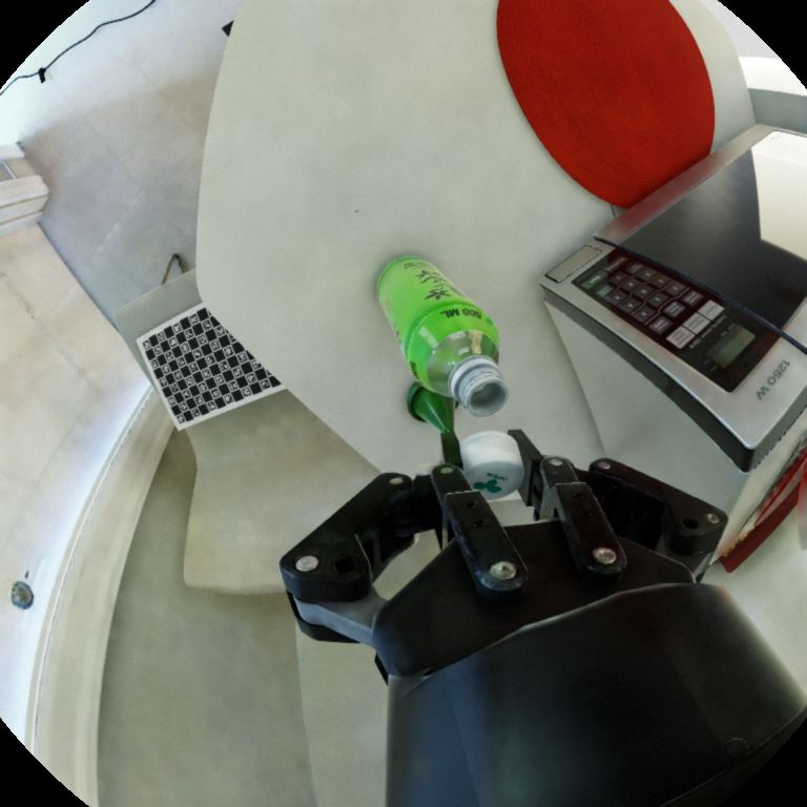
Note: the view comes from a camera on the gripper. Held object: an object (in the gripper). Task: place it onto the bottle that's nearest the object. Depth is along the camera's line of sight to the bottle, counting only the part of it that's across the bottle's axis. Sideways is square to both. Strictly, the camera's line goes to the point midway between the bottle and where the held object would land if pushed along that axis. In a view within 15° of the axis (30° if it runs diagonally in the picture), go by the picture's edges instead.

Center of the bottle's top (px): [488, 399]
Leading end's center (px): [486, 452]
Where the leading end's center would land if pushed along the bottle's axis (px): [460, 405]
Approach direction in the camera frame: [-0.20, -0.58, 0.79]
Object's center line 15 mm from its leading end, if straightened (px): [498, 476]
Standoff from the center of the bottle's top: 37.0 mm
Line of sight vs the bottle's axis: 44°
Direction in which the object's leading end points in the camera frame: [0.01, -0.64, 0.76]
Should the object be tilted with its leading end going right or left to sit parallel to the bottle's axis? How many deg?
Left, 13°
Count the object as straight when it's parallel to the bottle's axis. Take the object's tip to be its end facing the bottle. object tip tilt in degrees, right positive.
13
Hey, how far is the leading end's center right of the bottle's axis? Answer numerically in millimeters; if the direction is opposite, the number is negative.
-14.6
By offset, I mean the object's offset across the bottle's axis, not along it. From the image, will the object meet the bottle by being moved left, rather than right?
No
